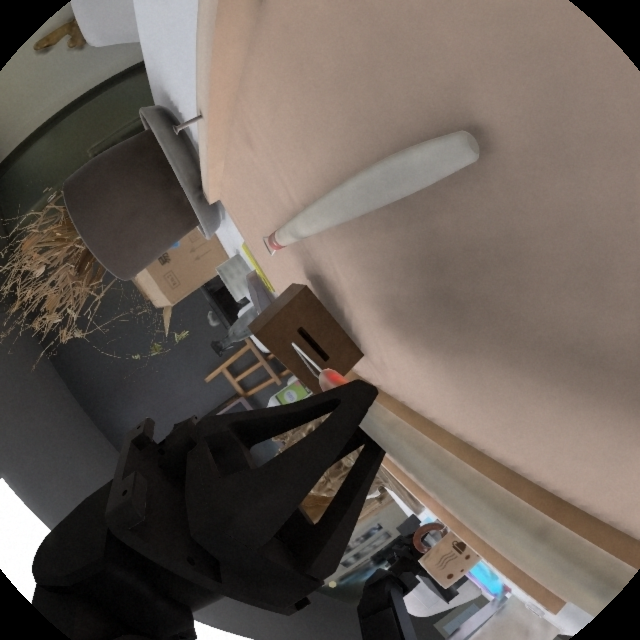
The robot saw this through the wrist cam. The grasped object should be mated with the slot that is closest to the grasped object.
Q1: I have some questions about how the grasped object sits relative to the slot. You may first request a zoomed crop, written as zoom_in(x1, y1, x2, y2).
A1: zoom_in(240, 300, 340, 400)
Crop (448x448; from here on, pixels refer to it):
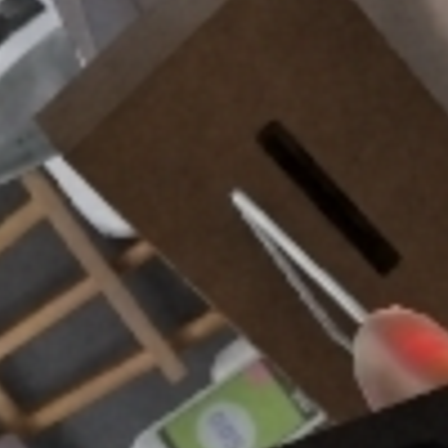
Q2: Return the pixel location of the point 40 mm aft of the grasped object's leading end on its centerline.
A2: [375, 343]
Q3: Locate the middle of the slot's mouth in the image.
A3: [331, 200]
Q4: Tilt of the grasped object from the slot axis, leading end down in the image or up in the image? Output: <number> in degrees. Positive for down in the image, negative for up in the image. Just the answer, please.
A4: 0
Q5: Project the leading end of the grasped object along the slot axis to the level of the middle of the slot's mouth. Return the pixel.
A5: [278, 258]
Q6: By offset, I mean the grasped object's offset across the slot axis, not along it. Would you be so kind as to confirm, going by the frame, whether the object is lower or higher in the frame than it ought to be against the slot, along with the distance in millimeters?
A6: Lower, 9 mm
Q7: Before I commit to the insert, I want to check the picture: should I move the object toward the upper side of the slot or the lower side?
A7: Move it toward the upper side in the picture.
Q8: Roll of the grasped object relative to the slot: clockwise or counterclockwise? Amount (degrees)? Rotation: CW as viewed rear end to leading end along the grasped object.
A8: Clockwise, 8°
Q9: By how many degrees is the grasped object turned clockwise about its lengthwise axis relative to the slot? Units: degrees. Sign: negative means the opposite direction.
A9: 8
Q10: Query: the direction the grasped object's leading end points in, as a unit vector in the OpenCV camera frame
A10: [-0.37, -0.16, 0.91]
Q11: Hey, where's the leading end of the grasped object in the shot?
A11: [280, 260]
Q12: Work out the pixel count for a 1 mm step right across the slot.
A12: 5.7
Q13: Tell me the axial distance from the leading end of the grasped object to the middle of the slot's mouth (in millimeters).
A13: 1 mm
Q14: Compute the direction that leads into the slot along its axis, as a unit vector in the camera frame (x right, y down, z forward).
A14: [-0.38, -0.16, 0.91]
